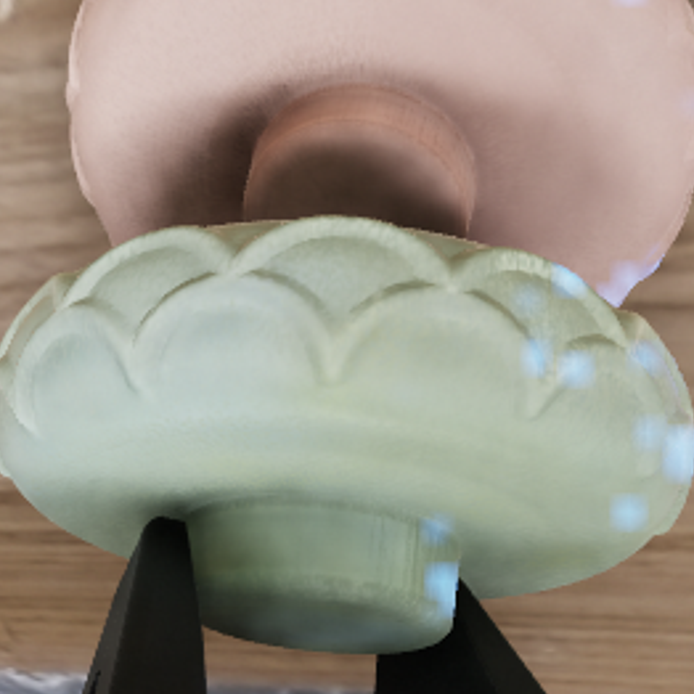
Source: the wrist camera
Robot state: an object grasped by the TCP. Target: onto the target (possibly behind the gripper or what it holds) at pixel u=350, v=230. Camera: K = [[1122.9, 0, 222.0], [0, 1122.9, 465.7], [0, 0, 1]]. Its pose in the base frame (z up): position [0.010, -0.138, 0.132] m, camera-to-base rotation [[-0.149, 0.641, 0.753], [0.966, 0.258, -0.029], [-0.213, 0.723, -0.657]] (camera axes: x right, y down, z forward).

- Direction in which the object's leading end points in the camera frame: [0.11, -0.93, 0.34]
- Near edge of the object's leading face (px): (397, 203)
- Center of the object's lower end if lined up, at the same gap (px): (321, 355)
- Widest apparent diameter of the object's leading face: 629 px
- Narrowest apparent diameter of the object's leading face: 277 px
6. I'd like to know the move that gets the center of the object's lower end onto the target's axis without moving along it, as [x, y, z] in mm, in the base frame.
[-2.1, -1.9, 0.0]
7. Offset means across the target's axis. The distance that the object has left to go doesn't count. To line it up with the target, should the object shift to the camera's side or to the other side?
the camera's side
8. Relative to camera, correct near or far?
Near
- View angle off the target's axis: 35.8°
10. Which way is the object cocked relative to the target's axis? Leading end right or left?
Left
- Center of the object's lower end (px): (335, 374)
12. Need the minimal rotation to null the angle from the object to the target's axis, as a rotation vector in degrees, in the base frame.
[8, -21, 0]
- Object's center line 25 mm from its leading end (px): (314, 613)
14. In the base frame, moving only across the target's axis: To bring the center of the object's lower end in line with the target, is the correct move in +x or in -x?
-x
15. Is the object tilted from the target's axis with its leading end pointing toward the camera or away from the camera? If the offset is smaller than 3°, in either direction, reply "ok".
Toward
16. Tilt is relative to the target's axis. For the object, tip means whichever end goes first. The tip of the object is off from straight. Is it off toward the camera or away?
toward
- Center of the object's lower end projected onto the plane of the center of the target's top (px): (362, 248)
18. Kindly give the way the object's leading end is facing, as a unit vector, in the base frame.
[-0.36, -0.14, -0.92]
